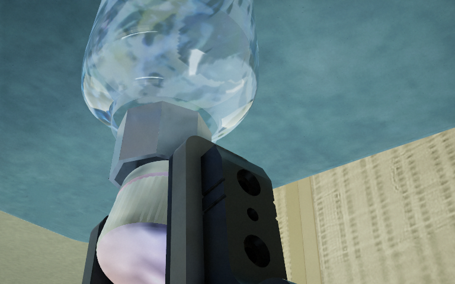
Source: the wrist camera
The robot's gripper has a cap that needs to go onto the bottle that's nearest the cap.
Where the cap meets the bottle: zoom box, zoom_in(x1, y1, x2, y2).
zoom_in(50, 24, 310, 284)
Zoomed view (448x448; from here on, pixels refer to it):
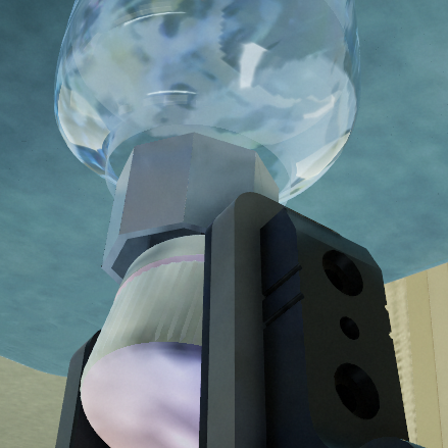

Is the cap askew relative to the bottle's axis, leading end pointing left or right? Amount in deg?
10° right

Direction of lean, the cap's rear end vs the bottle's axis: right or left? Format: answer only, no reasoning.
Left

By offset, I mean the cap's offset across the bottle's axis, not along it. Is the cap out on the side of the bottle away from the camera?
Yes

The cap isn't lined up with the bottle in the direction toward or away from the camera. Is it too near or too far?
Too far

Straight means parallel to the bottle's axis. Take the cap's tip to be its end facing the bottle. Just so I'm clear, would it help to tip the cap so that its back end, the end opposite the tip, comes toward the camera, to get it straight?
No

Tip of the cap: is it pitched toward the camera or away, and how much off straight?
Away, 15°
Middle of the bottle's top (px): (189, 271)
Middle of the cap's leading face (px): (224, 315)
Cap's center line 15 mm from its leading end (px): (200, 392)
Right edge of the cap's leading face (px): (328, 336)
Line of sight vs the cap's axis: 48°
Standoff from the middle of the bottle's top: 6.8 mm
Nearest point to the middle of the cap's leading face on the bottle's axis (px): (184, 310)
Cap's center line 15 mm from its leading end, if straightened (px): (217, 409)
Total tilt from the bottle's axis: 18°
